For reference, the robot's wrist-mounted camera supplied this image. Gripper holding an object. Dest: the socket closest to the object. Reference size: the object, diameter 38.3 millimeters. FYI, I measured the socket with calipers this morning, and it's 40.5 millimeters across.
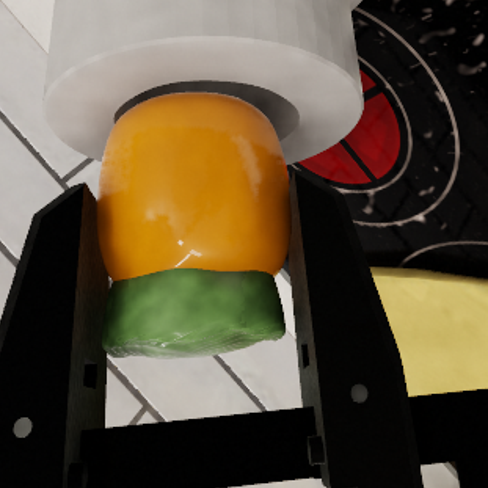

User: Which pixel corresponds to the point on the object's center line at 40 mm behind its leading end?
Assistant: (196, 311)
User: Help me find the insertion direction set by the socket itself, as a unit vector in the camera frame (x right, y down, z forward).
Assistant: [-0.07, -0.90, 0.44]
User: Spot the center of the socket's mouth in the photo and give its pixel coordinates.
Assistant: (208, 124)
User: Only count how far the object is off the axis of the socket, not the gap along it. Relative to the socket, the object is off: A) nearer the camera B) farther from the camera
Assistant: A
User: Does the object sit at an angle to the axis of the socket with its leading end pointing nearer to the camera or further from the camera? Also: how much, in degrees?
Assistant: Nearer, 2°
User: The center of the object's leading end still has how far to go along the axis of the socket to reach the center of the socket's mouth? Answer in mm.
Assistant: 0.4 mm
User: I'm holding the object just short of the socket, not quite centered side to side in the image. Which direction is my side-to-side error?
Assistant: Leftward.
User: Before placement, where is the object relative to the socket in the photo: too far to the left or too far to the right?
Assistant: It's too far to the left.
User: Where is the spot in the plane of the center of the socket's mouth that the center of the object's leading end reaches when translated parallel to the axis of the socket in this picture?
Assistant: (195, 116)
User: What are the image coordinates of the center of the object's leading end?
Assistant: (195, 117)
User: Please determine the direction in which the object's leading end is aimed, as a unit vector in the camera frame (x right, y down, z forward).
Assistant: [-0.06, -0.91, 0.41]
